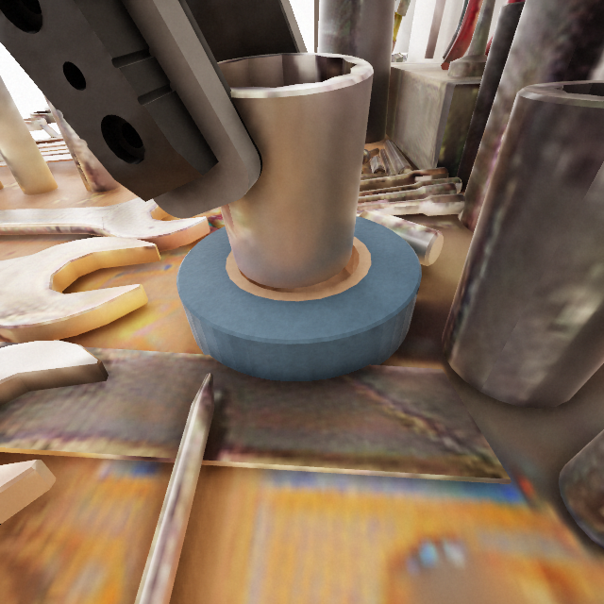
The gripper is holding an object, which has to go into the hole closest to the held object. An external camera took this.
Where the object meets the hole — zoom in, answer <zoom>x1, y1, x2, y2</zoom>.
<zoom>100, 0, 460, 360</zoom>
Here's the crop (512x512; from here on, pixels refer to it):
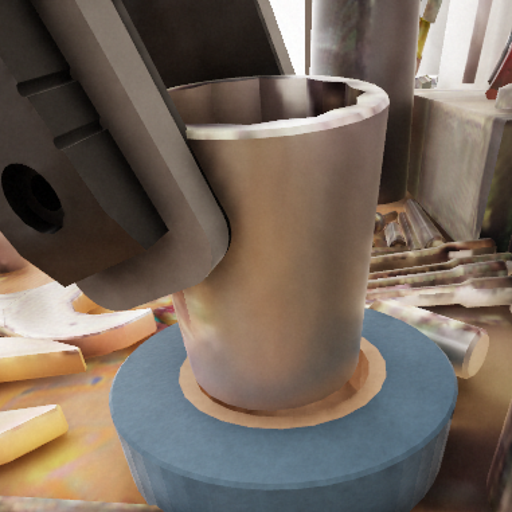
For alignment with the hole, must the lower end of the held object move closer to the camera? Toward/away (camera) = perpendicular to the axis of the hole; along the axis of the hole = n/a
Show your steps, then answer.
Lower end at (274, 353), hole at (282, 364)
Gap along the axis ≈ 4.0 mm
Pushed straight in, it lands at (275, 371)
Its miss has a component of 5.9 px closer to the camera
Scale that way ≈ 2.58 px/mm
Offset = 5.9 / 2.58 = 2.3 mm
Answer: No
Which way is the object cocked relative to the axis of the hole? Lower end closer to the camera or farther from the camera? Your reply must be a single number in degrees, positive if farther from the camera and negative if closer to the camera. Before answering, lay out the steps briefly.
If it were straight, the object would be seen about 61° from end-on
It's seen about 54° from end-on
Its tail end leans 61 - 54 = 7° closer to the camera, so its lower end points farther from the camera
Answer: 7
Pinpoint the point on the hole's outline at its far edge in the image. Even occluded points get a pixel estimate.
(279, 326)
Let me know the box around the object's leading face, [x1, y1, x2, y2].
[191, 308, 358, 411]
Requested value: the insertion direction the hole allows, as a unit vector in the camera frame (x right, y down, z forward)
[0.03, 0.78, 0.63]
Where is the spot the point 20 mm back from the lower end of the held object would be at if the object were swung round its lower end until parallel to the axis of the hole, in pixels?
(268, 246)
